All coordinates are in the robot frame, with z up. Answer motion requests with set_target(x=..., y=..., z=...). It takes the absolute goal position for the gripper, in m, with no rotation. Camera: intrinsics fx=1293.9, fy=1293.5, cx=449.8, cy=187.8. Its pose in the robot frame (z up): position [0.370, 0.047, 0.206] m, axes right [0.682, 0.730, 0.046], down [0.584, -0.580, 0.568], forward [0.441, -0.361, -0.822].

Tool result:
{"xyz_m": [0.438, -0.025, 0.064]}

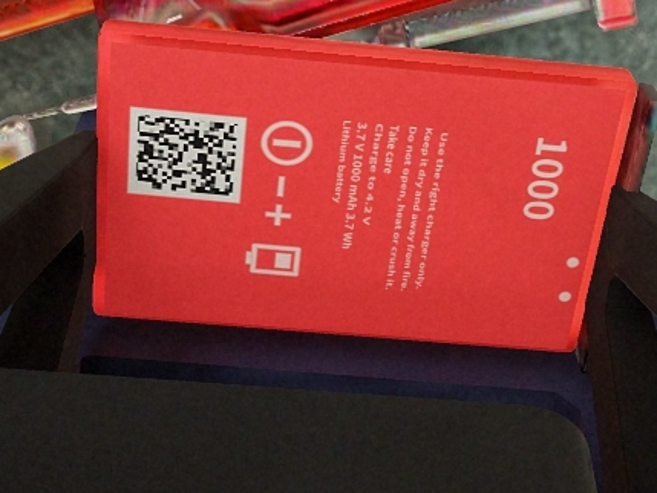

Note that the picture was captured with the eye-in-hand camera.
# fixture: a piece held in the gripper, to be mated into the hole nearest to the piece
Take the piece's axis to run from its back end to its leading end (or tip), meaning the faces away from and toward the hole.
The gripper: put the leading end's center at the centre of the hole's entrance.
set_target(x=0.442, y=-0.031, z=0.068)
